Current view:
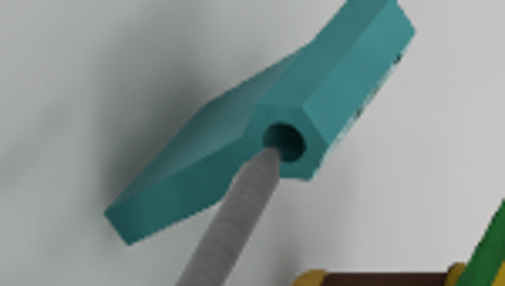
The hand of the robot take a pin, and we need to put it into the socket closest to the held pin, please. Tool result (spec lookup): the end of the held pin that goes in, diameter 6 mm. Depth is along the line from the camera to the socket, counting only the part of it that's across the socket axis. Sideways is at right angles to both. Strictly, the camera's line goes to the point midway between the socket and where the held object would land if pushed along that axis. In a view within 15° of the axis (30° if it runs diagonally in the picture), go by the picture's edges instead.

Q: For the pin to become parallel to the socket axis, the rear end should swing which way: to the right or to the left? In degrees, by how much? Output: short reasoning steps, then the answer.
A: Leading end at (272, 153)
20 mm back along its center line: (230, 230)
If it were straight, that would be at (215, 223)
The difference has a component of 16.0 px to the right
At about 7.38 px/mm, that's 16.0 / 7.38 = 2.2 mm
Its rear end leans asin(2.2 / 20) = 6° that way, so its leading end points to the left
Answer: Left, 6°
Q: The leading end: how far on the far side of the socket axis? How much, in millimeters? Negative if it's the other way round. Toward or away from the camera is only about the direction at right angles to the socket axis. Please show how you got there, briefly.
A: Leading end at (272, 153), socket at (283, 142)
Gap along the axis ≈ 7.2 mm
Pushed straight in, it lands at (291, 130)
Its miss has a component of 14.8 px nearer to the camera
Scale that way ≈ 5.54 px/mm
Offset = 14.8 / 5.54 = 2.7 mm
Answer: -2.7
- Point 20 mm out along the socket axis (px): (229, 209)
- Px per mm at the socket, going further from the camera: 5.5
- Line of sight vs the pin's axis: 36°
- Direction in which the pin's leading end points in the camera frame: [0.38, -0.63, 0.68]
